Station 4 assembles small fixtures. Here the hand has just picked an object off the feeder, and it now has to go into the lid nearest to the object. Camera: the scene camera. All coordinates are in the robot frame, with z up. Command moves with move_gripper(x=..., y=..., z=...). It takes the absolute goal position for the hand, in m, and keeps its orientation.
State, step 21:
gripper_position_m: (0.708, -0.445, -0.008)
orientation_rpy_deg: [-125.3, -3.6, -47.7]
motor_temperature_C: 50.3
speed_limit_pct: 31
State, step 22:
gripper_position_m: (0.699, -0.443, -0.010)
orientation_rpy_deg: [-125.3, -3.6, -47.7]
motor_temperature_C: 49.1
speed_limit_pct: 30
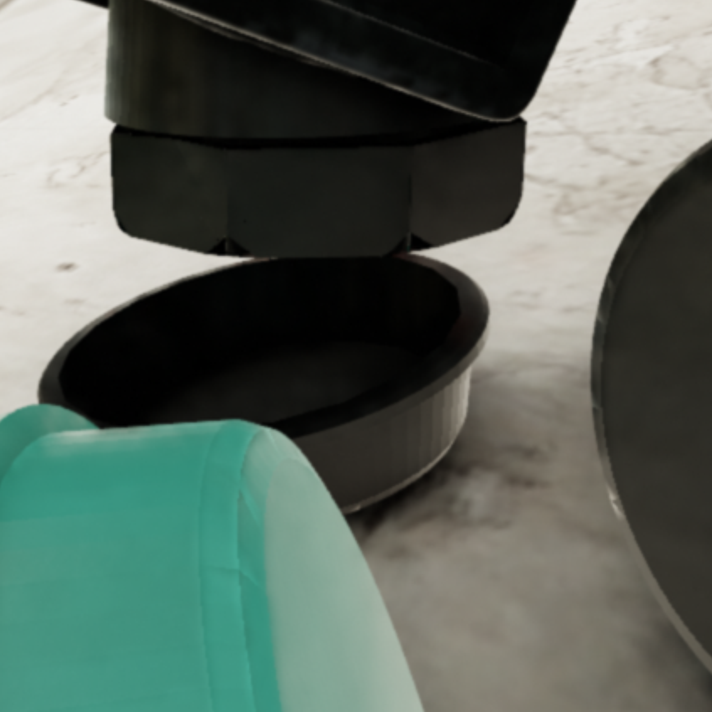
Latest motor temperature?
49.1 C
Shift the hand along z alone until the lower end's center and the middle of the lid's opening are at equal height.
move_gripper(x=0.699, y=-0.443, z=-0.020)
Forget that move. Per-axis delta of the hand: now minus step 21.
(-0.009, 0.002, -0.002)
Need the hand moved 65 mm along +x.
move_gripper(x=0.764, y=-0.443, z=-0.010)
